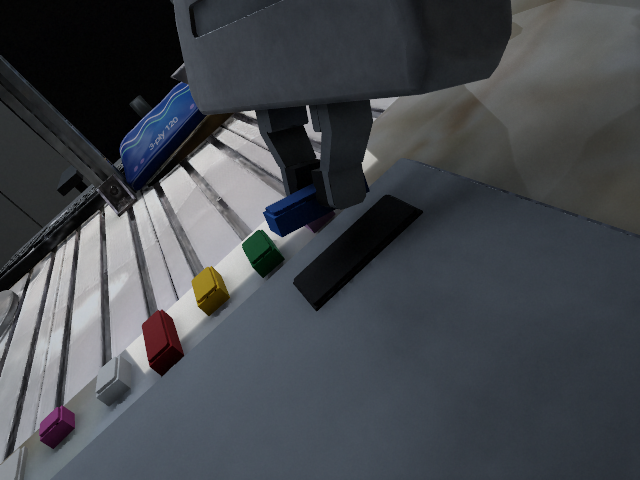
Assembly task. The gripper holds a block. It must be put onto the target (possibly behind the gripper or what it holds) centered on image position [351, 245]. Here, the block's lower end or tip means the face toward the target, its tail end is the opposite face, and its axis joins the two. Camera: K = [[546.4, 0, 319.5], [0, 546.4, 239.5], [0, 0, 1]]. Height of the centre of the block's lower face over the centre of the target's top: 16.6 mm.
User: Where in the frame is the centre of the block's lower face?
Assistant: (320, 210)
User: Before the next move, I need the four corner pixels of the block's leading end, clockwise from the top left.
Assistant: (270, 230), (354, 186), (370, 191), (282, 237)
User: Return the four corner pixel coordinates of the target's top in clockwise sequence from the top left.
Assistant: (291, 279), (386, 193), (417, 208), (313, 305)
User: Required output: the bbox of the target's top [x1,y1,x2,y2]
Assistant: [291, 193, 417, 305]
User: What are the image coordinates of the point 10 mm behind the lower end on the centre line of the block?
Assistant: (312, 191)
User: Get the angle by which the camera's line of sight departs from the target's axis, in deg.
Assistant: 60°
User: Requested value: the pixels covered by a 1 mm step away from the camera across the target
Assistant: 1.1
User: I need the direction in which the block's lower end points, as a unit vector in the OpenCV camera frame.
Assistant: [0.34, 0.86, 0.38]
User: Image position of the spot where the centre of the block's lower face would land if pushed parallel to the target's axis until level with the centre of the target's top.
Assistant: (339, 234)
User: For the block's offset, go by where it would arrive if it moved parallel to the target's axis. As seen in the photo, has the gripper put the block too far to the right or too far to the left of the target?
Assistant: It has put it too far to the left.
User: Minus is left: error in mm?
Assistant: -1.0 mm
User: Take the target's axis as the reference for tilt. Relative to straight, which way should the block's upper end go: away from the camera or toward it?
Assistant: Its upper end should go toward the camera.
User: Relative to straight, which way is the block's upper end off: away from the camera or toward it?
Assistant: Its upper end is off away from the camera.
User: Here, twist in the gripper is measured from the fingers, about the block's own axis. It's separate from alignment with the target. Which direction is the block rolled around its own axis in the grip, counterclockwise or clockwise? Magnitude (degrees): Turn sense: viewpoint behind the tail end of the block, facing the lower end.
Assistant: clockwise, 8°
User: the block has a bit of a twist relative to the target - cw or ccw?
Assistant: ccw
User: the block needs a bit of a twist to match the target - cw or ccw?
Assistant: cw
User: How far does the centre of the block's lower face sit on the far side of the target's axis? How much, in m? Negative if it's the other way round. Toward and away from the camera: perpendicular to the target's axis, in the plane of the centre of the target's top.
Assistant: 0.0157
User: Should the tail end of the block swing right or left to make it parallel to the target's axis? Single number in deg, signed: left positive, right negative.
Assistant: 18
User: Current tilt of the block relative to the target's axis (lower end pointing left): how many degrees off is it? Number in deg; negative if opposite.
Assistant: 18
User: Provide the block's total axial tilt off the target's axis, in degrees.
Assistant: 18°
